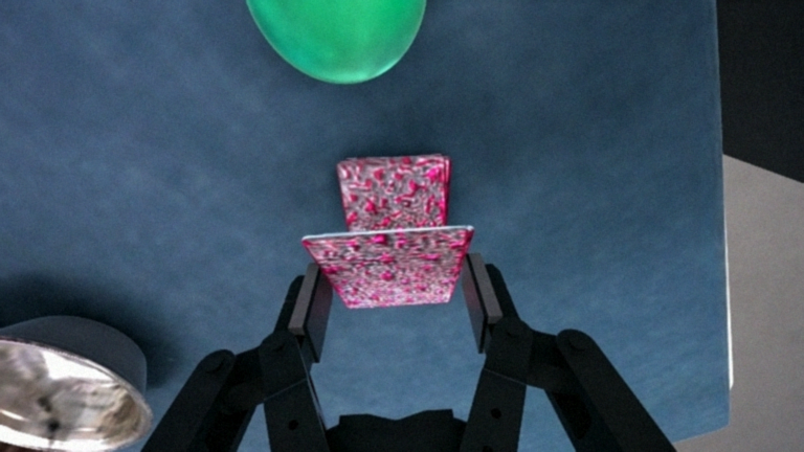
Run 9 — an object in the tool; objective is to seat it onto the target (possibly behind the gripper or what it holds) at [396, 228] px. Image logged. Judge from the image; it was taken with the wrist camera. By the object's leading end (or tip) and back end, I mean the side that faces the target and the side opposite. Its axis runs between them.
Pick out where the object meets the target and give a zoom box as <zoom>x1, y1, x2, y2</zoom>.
<zoom>170, 80, 540, 450</zoom>
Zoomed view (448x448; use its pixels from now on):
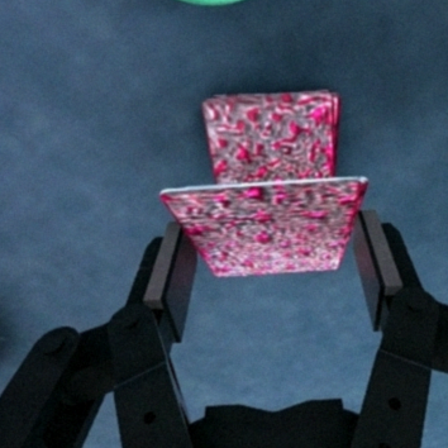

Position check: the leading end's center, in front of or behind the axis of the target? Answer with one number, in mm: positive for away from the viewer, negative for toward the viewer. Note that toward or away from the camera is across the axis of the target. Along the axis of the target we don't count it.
-1

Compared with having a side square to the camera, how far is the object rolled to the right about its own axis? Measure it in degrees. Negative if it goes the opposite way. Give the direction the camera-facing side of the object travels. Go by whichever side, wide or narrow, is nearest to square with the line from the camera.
-1

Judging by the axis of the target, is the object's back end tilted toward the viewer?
No

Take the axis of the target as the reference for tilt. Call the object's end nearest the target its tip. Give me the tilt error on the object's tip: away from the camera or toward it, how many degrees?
Toward the camera, 28°
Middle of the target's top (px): [274, 180]
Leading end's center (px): [277, 234]
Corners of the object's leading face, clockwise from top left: [173, 186], [370, 174], [339, 263], [220, 270]
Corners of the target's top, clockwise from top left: [199, 99], [334, 89], [332, 243], [227, 251]
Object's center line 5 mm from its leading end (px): [277, 246]
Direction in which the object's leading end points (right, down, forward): [-0.05, -0.86, 0.50]
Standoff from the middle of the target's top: 43 mm
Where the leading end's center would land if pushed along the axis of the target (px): [274, 179]
